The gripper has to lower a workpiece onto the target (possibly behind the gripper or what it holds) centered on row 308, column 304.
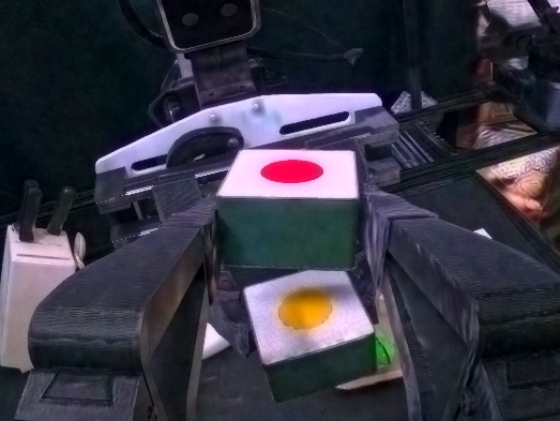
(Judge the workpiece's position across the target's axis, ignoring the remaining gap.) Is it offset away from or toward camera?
Away
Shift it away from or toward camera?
Toward
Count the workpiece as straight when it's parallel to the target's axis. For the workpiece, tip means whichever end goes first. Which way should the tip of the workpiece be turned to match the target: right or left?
Right
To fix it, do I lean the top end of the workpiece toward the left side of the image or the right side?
Left side
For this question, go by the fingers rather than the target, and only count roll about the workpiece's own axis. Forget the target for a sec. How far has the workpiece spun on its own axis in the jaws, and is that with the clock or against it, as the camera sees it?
6.5 degrees with the clock
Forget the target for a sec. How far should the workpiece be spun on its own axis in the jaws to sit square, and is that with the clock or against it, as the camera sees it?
6.5 degrees against the clock
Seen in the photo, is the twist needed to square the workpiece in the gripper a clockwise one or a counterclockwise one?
It's a counterclockwise twist.
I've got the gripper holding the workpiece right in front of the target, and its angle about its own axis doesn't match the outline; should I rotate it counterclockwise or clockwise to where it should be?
Rotate it 17.9° counterclockwise.
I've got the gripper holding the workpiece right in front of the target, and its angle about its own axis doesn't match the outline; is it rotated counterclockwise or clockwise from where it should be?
It's rotated 17.9° clockwise from where it should be.
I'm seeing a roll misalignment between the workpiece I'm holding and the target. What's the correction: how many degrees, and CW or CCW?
17.9° CCW
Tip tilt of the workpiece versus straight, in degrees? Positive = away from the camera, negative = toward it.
-9.5°
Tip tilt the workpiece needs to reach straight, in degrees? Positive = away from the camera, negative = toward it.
+9.5°
